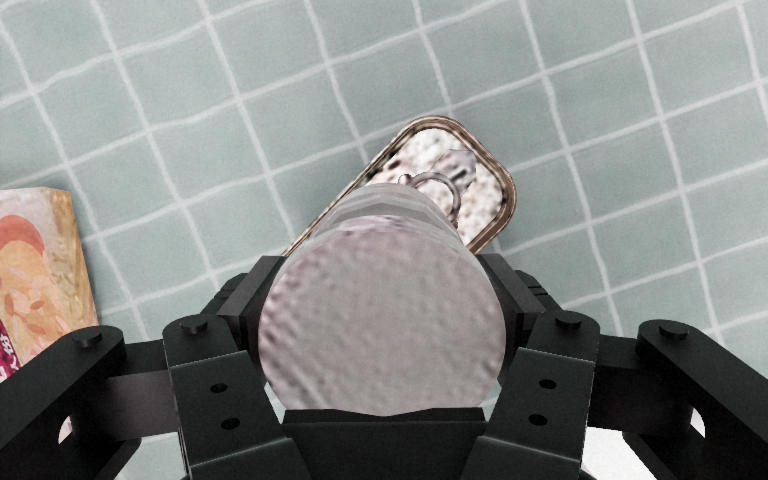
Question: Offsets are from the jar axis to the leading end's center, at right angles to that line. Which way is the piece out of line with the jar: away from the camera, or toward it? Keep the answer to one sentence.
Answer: It is out of line away from the camera.

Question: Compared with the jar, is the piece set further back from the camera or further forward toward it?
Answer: Further back

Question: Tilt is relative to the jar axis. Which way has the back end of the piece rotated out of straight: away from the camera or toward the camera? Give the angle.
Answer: Away from the camera, 8°

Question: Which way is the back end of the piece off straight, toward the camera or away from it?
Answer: Away from the camera, by 8°.

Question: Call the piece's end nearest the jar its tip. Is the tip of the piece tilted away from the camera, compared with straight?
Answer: No

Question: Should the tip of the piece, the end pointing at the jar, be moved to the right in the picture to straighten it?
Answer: Yes

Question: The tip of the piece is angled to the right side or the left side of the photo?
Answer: It is angled to the left side.
